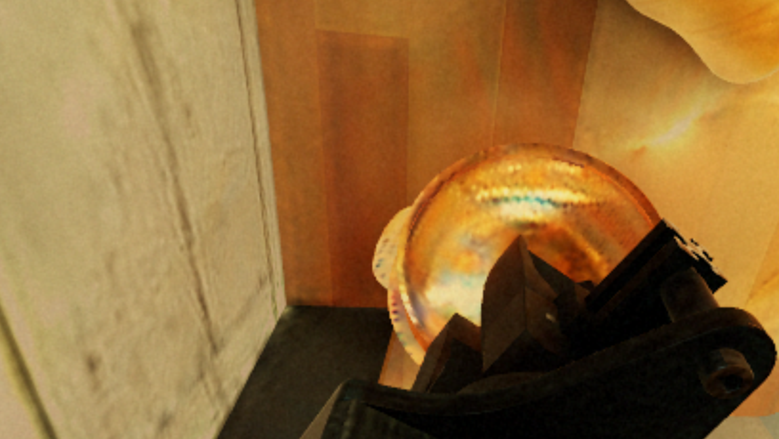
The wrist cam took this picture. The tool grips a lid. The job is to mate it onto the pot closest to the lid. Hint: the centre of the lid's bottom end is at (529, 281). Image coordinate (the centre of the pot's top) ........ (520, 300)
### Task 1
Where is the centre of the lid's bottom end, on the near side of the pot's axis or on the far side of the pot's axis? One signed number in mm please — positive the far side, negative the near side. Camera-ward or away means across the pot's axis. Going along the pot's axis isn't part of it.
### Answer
-15.0

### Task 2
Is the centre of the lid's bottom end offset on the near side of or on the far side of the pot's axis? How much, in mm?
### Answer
Near side, 15.0 mm

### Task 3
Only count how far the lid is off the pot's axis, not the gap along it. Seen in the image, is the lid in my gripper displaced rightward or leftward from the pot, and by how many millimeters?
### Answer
Rightward, 4.4 mm

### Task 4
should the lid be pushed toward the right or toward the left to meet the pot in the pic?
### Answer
toward the left

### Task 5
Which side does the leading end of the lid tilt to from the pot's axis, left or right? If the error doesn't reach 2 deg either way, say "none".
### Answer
Right

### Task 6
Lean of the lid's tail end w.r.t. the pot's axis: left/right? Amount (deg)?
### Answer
Left, 12 deg

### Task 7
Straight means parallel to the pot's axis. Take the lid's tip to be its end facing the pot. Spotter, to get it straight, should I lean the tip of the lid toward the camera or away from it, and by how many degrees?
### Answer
Toward the camera, 7°

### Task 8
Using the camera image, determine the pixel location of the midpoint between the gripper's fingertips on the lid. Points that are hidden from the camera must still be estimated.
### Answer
(505, 304)

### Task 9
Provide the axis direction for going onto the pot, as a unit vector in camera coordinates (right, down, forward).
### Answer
[-0.07, -0.49, 0.87]

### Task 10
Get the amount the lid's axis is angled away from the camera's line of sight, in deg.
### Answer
27 deg

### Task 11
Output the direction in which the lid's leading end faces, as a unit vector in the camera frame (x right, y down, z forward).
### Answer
[0.17, -0.42, 0.89]

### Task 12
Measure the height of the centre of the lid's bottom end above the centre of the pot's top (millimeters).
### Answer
13.4 mm

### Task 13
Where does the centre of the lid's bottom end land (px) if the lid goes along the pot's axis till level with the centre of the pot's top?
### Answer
(524, 260)

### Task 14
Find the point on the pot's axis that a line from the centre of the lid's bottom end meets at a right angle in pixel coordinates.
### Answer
(525, 323)

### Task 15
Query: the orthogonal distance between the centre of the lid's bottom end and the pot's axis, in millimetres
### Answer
15.6 mm
